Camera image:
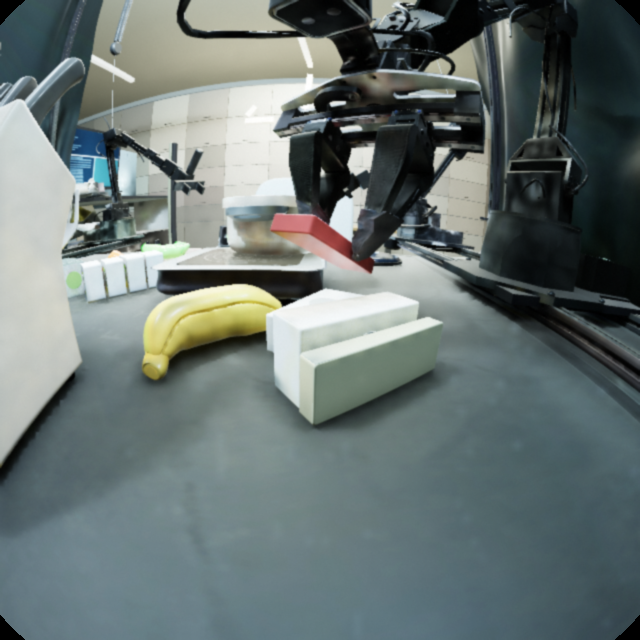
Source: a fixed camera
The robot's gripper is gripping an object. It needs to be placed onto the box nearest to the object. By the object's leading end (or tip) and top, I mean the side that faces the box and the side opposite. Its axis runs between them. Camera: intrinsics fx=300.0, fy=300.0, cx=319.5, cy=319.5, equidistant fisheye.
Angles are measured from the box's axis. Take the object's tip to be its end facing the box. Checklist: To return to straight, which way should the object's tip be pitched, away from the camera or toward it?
The tip should be pitched 18° away from the camera.
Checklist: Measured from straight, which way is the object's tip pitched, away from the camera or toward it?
The tip is pitched 18° toward the camera.
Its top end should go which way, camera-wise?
Toward the camera.
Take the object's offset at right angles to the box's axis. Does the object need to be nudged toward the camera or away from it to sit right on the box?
Away from it
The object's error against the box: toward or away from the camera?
Toward
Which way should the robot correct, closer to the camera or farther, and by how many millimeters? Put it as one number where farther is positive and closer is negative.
+3.4 mm
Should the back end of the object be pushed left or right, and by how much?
Left, 12°
